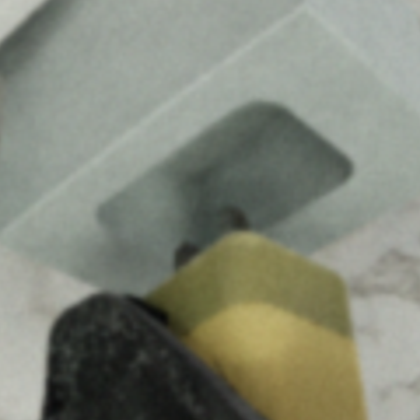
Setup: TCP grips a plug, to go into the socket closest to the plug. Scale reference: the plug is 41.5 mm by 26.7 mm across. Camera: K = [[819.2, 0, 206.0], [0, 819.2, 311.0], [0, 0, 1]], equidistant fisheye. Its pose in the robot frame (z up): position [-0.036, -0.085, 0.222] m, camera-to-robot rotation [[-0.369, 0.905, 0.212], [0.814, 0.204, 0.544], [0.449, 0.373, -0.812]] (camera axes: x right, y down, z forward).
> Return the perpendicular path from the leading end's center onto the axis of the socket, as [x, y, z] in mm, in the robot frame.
[-0.9, 2.7, 0.9]
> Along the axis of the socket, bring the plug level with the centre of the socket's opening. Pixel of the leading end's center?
(206, 193)
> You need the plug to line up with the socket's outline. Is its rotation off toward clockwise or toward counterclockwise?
It's off toward counterclockwise.
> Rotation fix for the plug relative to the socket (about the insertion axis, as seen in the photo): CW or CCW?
CW
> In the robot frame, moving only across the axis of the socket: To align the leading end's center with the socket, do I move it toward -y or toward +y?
+y
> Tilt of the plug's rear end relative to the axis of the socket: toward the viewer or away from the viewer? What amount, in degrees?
Toward, 1 degree
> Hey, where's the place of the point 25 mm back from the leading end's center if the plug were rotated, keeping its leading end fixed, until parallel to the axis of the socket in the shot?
(223, 350)
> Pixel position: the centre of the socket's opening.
(222, 193)
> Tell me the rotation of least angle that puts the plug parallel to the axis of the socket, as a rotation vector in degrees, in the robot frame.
[-1, 0, 1]
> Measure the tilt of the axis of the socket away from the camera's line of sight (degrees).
51 degrees
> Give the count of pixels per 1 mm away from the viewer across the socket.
3.3
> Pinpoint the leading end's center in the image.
(210, 228)
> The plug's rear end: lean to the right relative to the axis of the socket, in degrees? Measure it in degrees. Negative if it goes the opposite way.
-2
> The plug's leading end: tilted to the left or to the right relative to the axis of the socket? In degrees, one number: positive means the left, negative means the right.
-2
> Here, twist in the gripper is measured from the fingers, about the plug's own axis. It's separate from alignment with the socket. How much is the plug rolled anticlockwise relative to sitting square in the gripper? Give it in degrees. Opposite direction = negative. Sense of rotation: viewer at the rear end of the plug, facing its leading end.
8
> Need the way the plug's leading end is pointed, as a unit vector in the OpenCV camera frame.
[-0.05, -0.85, 0.52]
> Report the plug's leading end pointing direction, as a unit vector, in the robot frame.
[-0.64, 0.07, -0.76]
